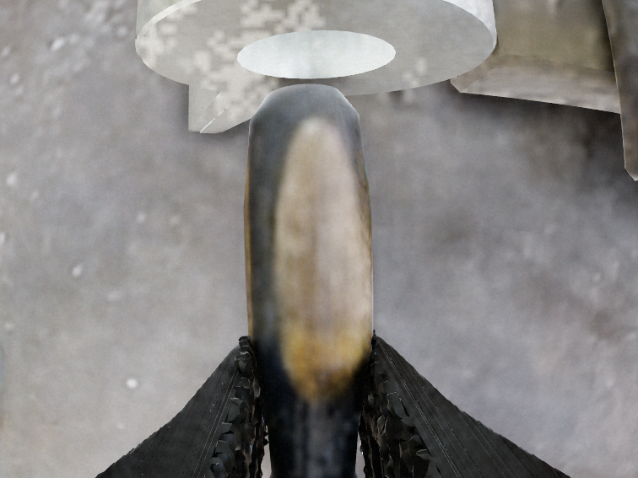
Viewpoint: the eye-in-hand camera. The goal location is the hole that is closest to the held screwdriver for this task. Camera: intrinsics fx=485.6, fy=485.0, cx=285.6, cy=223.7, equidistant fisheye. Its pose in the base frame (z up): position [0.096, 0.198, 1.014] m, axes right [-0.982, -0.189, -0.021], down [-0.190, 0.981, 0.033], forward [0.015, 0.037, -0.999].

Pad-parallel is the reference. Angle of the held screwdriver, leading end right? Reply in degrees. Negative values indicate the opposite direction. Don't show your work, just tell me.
0

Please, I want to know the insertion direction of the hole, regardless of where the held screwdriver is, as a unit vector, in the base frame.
[0.20, -0.98, 0.00]

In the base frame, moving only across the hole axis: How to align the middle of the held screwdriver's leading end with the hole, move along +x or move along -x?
-x

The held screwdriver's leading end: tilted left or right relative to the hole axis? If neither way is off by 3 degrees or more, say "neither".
neither

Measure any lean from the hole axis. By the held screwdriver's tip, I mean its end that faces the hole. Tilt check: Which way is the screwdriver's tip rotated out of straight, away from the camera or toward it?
The tip is rotated 6° away from the camera.

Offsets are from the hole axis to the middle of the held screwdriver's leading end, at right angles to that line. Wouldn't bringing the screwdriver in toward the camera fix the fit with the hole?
Yes

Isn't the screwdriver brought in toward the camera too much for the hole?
No
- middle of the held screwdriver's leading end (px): (304, 91)
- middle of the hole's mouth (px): (316, 58)
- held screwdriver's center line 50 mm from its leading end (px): (310, 351)
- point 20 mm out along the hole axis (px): (319, 177)
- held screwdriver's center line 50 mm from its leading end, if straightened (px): (307, 345)
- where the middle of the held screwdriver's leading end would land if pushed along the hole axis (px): (303, 81)
